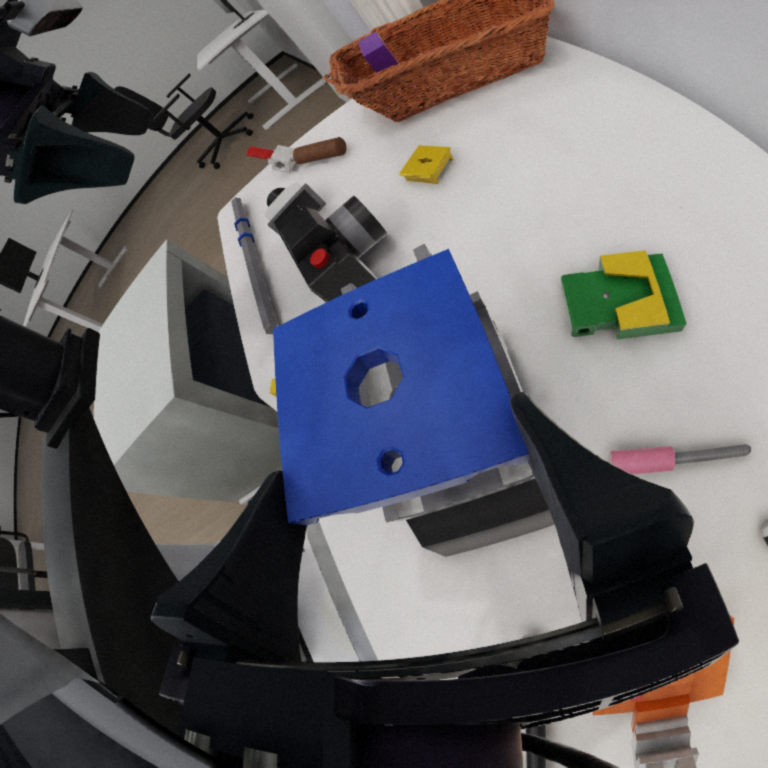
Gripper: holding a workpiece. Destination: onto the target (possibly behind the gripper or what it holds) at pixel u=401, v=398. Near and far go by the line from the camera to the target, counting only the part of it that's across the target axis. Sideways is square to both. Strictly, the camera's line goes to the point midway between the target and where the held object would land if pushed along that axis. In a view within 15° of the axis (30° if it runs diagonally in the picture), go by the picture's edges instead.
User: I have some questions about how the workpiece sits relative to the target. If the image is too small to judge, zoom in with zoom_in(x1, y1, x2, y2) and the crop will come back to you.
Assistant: zoom_in(170, 210, 580, 620)
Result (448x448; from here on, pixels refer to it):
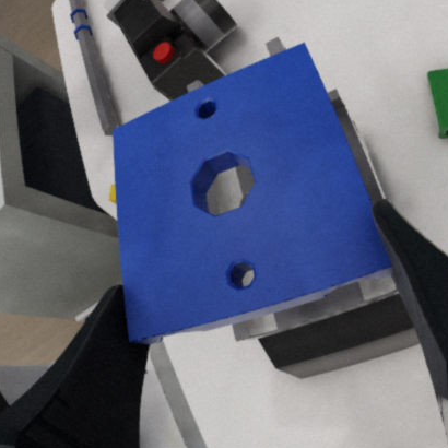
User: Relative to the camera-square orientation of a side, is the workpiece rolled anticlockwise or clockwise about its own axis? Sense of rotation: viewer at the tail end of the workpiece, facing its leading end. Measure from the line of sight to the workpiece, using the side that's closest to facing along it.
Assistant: Clockwise
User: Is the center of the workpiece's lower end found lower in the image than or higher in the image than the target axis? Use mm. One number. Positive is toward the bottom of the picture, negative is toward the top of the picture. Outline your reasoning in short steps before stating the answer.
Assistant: Leading end at (235,195), target at (252,205)
Gap along the axis ≈ 14.4 mm
Pushed straight on, it lands at (252,205)
Its miss has a component of 0.2 px toward the top of the picture
Scale that way ≈ 2.55 px/mm
Offset = 0.2 / 2.55 = 0.1 mm
So: -0.1
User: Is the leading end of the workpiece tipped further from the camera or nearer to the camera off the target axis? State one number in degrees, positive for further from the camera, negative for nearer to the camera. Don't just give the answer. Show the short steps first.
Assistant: If it were straight, the workpiece would be seen about 32° from end-on
It's seen about 32° from end-on
Its tail end leans 32 - 32 = 0°
So: 0
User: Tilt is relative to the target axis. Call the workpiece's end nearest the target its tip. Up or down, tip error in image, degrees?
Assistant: Down 7°
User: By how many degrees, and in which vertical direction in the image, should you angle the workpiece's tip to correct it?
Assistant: 7° up
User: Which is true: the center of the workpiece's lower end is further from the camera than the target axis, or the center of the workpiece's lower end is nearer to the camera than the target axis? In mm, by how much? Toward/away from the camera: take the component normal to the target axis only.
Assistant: Further, 0.4 mm
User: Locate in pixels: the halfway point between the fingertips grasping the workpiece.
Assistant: (248,266)
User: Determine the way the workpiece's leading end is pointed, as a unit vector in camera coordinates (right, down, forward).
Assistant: [0.39, 0.38, 0.84]
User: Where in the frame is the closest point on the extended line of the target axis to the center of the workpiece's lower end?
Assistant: (235,195)
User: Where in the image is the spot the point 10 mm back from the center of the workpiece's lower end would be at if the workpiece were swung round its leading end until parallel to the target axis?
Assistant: (221,187)
